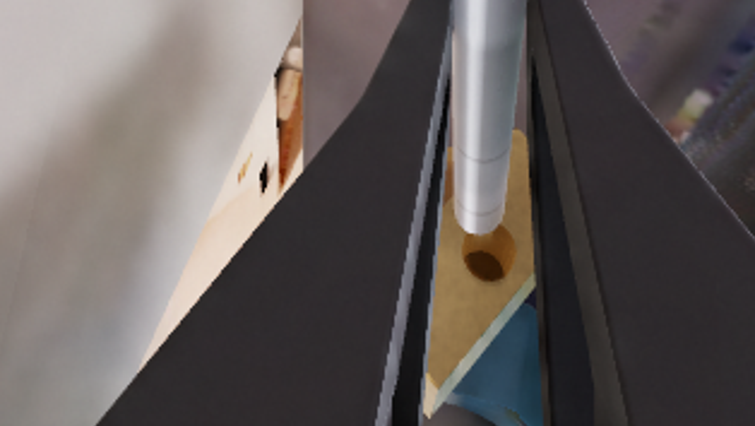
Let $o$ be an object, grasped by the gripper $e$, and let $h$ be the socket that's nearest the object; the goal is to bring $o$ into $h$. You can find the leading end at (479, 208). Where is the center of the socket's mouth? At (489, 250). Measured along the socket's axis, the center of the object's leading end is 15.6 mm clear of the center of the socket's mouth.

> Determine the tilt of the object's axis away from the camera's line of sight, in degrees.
18°

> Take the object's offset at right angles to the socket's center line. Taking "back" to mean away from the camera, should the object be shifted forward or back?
forward

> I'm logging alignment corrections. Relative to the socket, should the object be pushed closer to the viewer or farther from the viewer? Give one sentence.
It should be pushed closer to the viewer.

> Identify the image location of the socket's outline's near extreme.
(480, 280)

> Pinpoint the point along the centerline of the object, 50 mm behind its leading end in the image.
(484, 110)

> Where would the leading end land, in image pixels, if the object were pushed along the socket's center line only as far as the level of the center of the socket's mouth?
(473, 230)

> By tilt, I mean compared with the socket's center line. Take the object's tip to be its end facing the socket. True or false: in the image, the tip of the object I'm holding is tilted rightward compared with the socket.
True

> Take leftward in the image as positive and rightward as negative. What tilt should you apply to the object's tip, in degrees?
4°

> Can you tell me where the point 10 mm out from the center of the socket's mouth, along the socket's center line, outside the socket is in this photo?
(493, 237)
